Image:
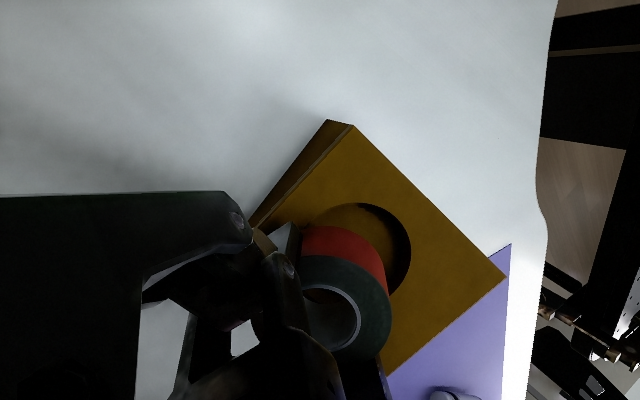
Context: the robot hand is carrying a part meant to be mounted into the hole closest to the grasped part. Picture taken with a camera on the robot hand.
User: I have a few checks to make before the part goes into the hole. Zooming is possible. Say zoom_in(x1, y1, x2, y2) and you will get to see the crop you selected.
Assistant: zoom_in(180, 120, 460, 400)
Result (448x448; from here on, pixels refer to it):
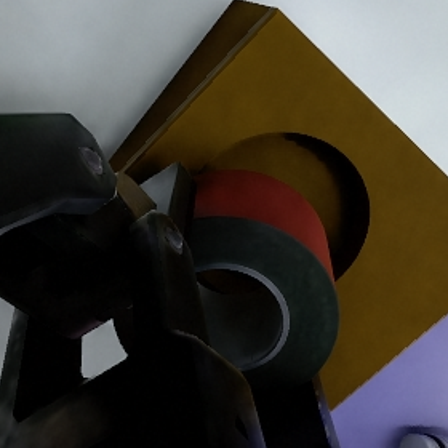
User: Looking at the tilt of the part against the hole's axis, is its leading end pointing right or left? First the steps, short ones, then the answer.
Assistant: Leading end at [231, 254]
20 mm back along its center line: [225, 303]
If it were straight, that would be at [234, 298]
The difference has a component of 8.9 px left
At about 4.28 px/mm, that's 8.9 / 4.28 = 2.1 mm
Its tail end leans asin(2.1 / 20) = 6° that way, so its leading end points right
Answer: right
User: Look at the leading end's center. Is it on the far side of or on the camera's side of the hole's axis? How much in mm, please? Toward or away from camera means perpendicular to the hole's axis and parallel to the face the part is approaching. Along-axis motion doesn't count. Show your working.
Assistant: Leading end at [231, 254], hole at [276, 222]
Gap along the axis ≈ 5.6 mm
Pushed straight in, it lands at [231, 244]
Its miss has a component of 15.4 px away from the camera
Scale that way ≈ 3.2 px/mm
Offset = 15.4 / 3.2 = 4.8 mm
Answer: far side, 4.8 mm
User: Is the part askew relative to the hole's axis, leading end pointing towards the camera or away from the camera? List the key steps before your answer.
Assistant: If it were straight, the part would be seen about 30° from end-on
It's seen about 34° from end-on
Its tail end leans 34 - 30 = 4° away from the camera, so its leading end points towards the camera
Answer: towards
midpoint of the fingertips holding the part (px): [214, 270]
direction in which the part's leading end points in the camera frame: [0.09, -0.32, 0.94]
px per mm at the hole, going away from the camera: 3.2
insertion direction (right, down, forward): [-0.01, -0.26, 0.97]
